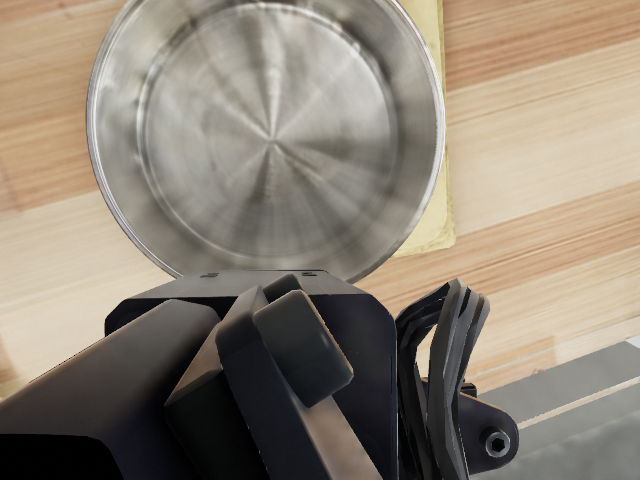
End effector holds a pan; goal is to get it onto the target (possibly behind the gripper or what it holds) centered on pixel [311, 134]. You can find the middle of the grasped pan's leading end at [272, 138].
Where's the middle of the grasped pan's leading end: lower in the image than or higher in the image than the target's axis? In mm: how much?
1 mm lower
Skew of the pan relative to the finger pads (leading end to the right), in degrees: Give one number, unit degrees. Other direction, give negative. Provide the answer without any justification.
1
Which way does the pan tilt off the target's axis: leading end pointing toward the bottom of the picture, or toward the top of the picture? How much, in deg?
4° down
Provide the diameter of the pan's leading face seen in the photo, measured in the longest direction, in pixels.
267
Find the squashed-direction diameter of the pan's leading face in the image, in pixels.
260
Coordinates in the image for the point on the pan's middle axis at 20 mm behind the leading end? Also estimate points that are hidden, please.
[271, 134]
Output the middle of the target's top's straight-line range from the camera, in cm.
18.3 cm
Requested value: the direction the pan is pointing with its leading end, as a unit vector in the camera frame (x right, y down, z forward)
[-0.08, -0.15, 0.99]
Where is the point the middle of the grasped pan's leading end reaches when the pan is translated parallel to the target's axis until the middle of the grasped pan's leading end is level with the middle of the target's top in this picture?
[269, 138]
